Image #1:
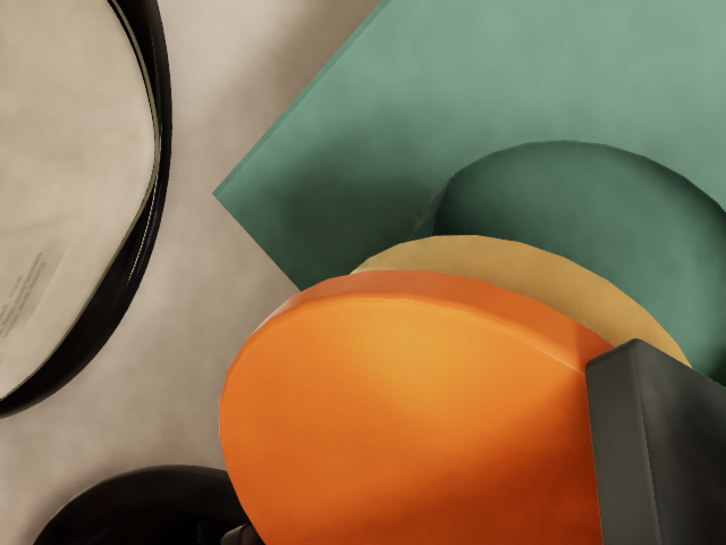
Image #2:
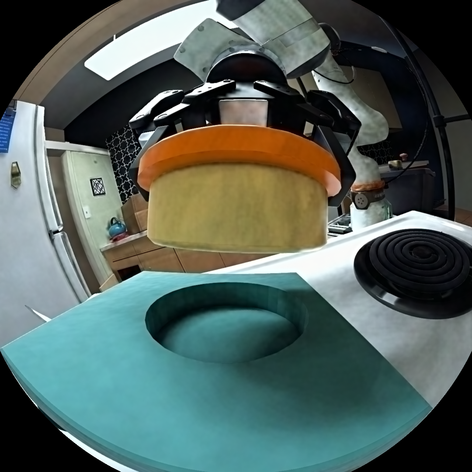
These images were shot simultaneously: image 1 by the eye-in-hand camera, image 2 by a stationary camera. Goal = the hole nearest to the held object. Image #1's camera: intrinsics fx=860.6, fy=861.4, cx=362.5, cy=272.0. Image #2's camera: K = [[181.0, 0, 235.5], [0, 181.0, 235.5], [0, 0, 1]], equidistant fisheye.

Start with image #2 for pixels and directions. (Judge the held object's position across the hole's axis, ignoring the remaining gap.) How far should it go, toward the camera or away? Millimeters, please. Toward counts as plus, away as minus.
-1.8 mm
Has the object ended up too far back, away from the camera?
No
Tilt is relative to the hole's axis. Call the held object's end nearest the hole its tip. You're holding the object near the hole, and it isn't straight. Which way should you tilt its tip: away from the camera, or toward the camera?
away
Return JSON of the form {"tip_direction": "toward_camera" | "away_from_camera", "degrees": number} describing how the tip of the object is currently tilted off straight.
{"tip_direction": "toward_camera", "degrees": 2.5}
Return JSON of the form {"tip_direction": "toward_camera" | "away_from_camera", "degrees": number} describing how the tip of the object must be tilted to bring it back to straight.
{"tip_direction": "away_from_camera", "degrees": 2.5}
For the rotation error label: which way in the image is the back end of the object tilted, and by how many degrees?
Right, 2.9°
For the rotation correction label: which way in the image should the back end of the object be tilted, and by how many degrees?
Left, 2.9°
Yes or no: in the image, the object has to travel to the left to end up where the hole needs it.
Yes
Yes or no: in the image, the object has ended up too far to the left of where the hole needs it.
No
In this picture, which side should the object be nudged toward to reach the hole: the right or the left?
It should be nudged toward the left.
